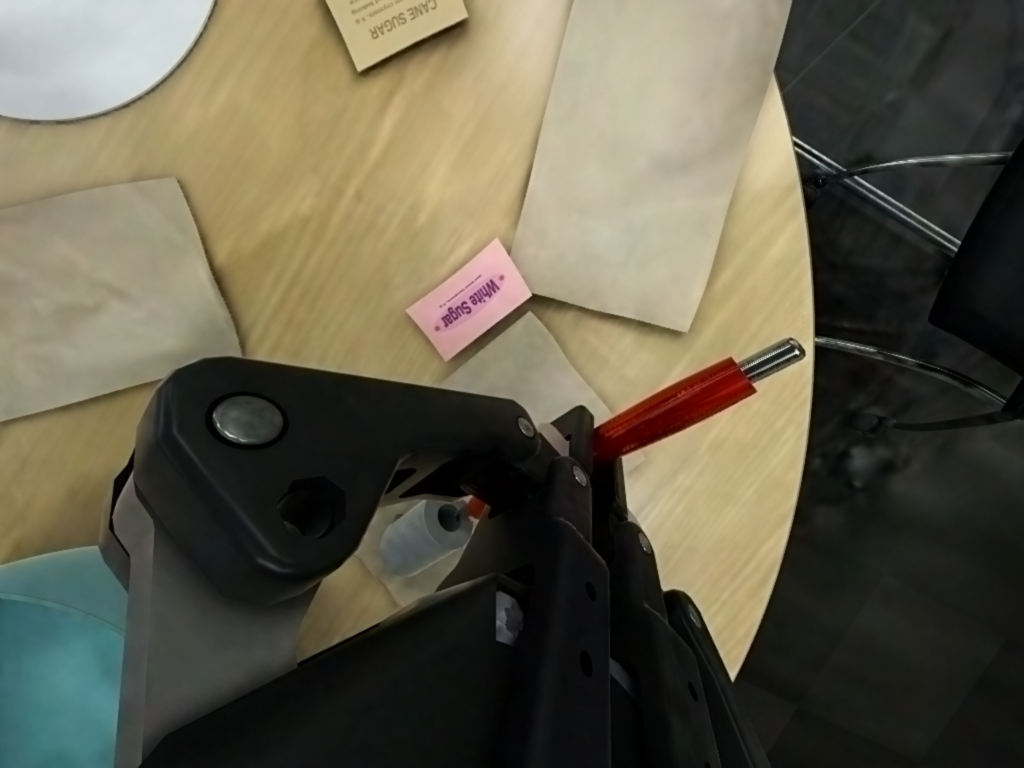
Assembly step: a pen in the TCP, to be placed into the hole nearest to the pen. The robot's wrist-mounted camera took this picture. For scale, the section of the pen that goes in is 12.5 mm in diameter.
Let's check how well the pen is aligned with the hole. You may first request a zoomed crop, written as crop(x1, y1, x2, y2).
crop(400, 470, 500, 570)
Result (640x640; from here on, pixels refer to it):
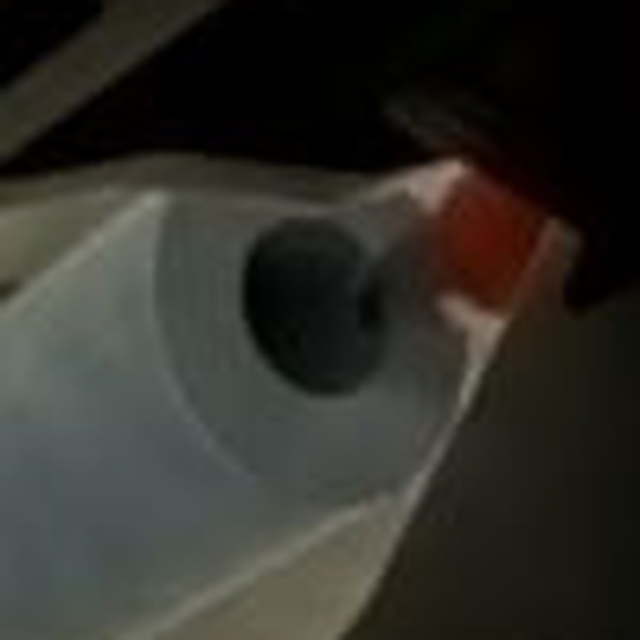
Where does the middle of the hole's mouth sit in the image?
(318, 303)
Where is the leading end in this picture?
(366, 307)
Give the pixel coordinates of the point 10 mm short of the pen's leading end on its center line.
(451, 264)
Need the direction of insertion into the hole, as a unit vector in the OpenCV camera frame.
[-0.67, 0.58, 0.46]
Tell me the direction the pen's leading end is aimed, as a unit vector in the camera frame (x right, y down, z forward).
[-0.68, 0.51, 0.52]
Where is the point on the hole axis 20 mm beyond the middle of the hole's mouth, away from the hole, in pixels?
(487, 190)
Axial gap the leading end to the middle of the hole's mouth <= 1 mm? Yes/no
No
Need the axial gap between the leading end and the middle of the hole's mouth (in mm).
4.1
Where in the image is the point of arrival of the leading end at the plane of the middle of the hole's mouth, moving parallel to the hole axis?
(333, 329)
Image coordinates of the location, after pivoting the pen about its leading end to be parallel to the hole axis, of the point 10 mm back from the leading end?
(450, 251)
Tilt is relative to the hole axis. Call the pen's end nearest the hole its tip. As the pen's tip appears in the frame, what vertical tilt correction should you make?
Tip tilted down
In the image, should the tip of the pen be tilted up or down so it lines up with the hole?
down
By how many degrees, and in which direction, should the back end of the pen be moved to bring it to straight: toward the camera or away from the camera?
3°, away from the camera
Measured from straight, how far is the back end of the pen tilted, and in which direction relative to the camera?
3°, toward the camera
